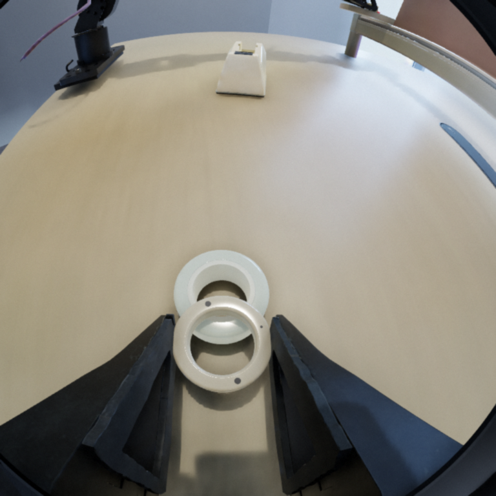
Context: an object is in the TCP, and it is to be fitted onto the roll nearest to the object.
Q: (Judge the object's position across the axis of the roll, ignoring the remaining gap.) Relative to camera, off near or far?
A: Near
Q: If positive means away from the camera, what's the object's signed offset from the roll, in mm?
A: -25.9 mm
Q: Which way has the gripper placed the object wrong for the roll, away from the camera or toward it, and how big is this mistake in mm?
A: Toward the camera, 25.9 mm.
